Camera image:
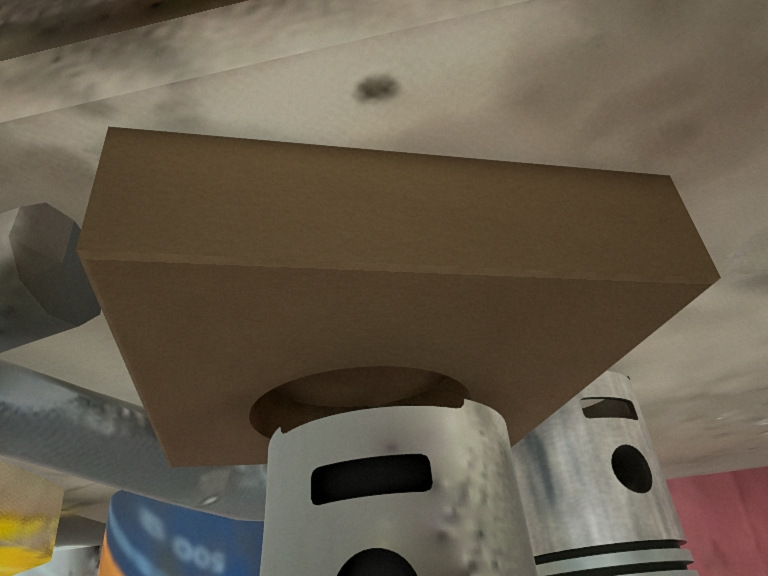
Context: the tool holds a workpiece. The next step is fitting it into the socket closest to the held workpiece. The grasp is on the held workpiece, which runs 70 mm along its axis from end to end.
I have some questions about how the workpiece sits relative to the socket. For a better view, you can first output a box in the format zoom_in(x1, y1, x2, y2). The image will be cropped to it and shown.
zoom_in(160, 116, 620, 576)
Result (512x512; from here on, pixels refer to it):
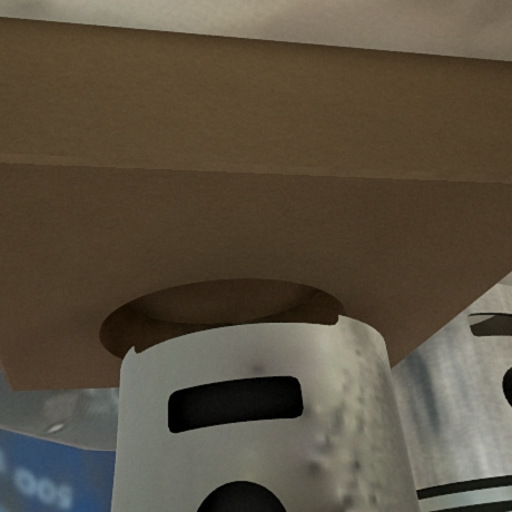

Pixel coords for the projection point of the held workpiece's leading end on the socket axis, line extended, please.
[228, 373]

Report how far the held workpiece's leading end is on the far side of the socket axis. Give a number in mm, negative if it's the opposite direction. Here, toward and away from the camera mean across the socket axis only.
-7

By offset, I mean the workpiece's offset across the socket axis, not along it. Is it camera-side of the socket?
Yes.

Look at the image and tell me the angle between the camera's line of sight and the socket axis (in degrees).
70.1 degrees

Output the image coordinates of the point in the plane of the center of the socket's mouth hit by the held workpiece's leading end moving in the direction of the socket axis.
[250, 318]

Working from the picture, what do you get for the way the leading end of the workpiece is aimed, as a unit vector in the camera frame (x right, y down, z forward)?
[-0.06, -0.84, 0.54]

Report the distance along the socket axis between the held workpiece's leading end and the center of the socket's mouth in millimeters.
10 mm

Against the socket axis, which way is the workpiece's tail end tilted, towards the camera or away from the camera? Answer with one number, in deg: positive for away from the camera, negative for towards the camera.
-0.4

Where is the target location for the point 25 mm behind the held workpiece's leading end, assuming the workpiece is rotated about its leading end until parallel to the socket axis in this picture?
[266, 490]

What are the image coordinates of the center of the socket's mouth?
[225, 332]

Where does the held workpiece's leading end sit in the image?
[254, 361]

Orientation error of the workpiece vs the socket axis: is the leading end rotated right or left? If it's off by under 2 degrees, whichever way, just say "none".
none

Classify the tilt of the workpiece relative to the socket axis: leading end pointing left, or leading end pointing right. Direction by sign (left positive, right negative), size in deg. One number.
-1.4

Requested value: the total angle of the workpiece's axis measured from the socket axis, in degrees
1.5 degrees

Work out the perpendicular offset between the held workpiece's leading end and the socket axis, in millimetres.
10 mm
